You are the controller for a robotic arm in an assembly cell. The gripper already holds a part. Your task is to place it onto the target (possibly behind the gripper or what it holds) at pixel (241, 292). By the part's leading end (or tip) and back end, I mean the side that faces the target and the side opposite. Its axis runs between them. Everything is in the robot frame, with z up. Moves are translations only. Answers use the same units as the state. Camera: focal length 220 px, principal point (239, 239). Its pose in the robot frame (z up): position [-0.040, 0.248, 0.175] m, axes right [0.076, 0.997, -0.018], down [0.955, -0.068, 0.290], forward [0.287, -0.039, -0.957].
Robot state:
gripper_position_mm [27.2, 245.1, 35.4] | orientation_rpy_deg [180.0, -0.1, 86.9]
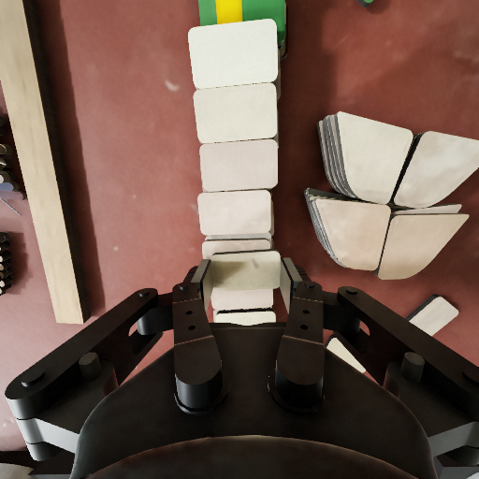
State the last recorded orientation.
[180.0, -0.1, 86.9]

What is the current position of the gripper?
[27.2, 245.1, 35.4]
